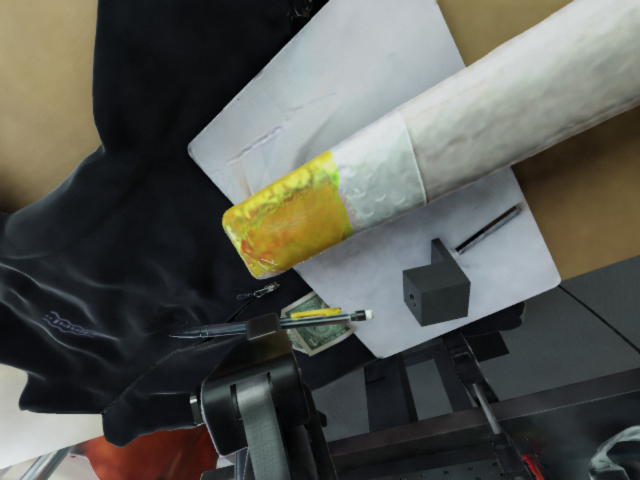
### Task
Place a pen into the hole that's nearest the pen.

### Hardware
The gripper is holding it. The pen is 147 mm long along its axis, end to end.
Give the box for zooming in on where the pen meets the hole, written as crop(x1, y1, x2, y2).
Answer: crop(330, 250, 450, 370)
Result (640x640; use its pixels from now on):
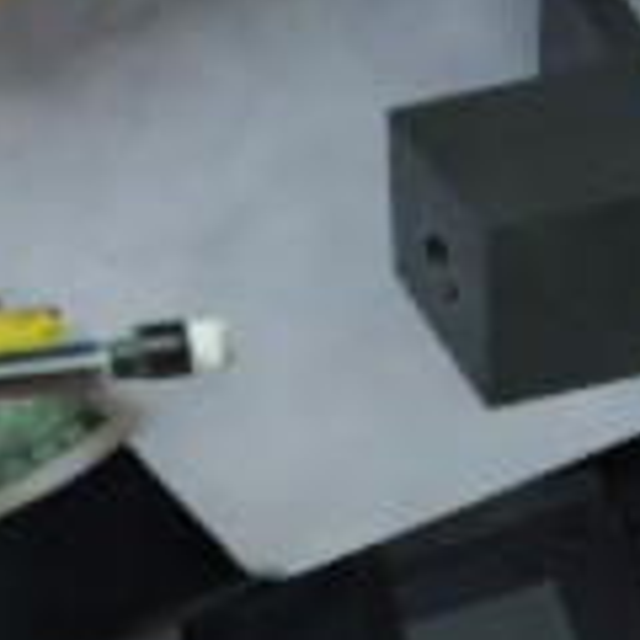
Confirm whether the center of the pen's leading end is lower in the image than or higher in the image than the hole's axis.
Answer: Lower
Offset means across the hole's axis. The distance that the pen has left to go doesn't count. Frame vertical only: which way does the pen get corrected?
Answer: Toward the top
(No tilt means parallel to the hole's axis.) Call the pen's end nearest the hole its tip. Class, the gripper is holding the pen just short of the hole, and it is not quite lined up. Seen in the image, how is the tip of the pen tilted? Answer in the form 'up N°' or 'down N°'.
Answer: down 6°
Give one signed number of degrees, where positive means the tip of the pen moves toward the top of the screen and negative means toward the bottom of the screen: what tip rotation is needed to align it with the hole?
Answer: 6
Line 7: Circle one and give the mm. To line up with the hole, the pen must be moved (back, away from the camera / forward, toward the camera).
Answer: Back, away from the camera, 4 mm
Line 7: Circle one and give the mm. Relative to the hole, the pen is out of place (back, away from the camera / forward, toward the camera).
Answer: Forward, toward the camera, 4 mm
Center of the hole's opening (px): (441, 267)
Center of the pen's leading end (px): (228, 342)
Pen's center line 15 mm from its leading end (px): (115, 354)
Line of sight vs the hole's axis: 71 degrees
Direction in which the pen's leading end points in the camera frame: [0.99, -0.12, -0.03]
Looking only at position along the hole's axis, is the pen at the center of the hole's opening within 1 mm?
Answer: No
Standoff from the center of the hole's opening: 32 mm
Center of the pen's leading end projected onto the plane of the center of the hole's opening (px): (458, 291)
